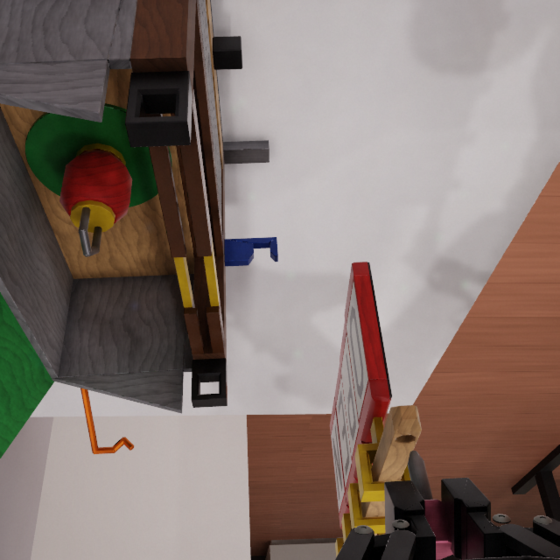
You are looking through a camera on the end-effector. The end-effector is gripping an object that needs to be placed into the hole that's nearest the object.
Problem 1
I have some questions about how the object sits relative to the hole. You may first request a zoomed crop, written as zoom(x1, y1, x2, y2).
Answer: zoom(340, 390, 500, 550)
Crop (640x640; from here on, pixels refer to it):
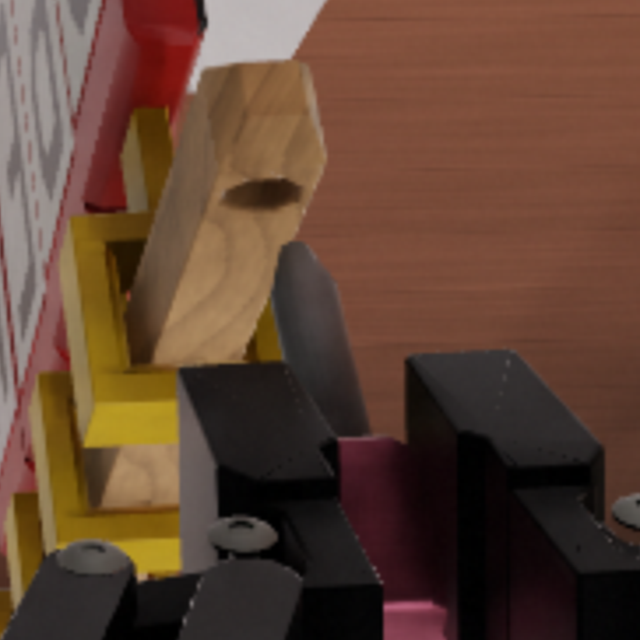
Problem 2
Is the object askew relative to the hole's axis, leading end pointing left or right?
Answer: left
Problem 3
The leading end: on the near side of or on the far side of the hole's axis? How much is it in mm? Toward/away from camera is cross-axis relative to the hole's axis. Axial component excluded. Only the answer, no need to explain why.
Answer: 5.4 mm to the near side
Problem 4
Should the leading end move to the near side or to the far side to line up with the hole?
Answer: far side
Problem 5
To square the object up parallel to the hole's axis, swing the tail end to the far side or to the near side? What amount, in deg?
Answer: 9 degrees to the far side
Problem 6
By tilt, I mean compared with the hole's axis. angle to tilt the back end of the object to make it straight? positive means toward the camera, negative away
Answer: -9°
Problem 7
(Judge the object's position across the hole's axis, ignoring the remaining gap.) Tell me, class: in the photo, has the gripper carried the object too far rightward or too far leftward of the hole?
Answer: It has carried it too far rightward.
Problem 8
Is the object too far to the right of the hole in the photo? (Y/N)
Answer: Y
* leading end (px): (292, 245)
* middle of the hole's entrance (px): (261, 194)
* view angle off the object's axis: 61 degrees
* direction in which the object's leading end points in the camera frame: [-0.06, -0.71, 0.70]
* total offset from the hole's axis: 5.7 mm
